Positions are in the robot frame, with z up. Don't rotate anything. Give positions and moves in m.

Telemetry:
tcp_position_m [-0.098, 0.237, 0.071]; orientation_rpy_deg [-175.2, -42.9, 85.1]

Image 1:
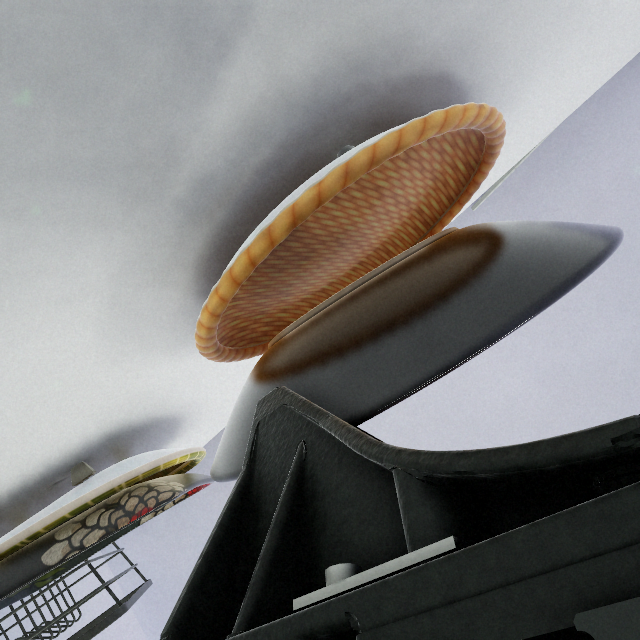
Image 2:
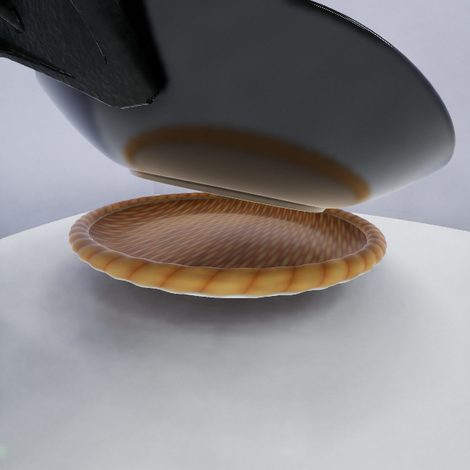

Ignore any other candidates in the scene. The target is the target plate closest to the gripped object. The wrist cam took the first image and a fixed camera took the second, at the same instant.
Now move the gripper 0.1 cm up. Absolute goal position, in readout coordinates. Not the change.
[-0.098, 0.237, 0.072]
